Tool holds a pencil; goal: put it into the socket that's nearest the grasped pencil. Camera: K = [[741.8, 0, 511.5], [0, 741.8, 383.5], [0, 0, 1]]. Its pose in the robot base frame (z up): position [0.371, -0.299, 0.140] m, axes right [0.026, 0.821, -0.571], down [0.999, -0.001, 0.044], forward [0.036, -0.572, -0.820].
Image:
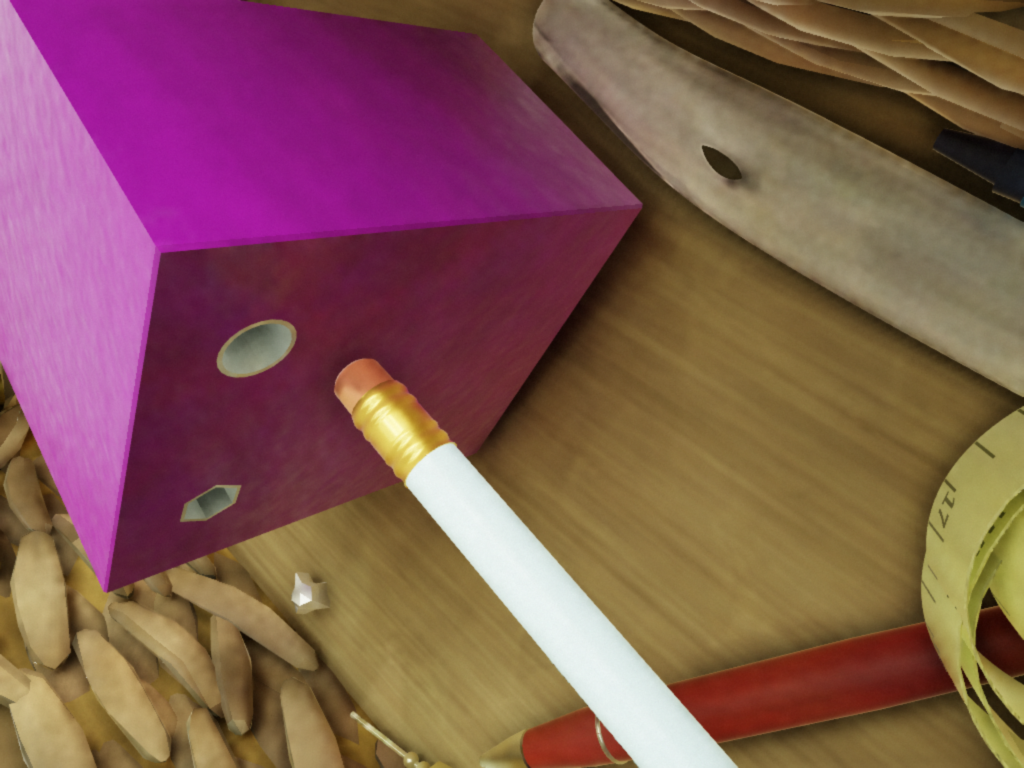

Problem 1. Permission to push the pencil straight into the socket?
Not yet. Swing the pencil's tail end 6 degrees left, pivoting on its leading end. Move the pencil 7.9 mm left and 6.1 mm toward the camera. Then push it straight in.
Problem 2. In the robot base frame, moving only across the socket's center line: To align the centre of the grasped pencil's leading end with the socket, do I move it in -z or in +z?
+z
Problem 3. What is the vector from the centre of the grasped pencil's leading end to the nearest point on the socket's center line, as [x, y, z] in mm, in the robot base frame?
[1.2, -1.4, 9.8]
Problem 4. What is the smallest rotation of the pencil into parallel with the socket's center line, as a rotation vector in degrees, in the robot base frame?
[3, -3, -4]
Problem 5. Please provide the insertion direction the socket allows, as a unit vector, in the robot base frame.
[-0.74, -0.67, 0.00]
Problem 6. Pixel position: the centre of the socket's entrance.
x=257, y=349
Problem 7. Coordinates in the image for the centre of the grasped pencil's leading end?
x=353, y=373
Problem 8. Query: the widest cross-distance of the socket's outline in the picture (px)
75 px
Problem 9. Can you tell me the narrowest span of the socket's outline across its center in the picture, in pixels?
41 px
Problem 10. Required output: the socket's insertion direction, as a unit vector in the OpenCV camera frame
[-0.57, -0.74, 0.36]
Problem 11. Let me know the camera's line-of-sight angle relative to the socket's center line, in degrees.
56 degrees
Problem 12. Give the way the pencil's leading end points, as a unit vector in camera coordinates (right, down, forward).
[-0.65, -0.68, 0.33]
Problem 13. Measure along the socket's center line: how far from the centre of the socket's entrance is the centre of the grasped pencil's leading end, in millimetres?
6.2 mm
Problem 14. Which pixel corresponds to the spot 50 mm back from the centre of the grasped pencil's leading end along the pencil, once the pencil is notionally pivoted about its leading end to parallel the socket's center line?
x=596, y=735
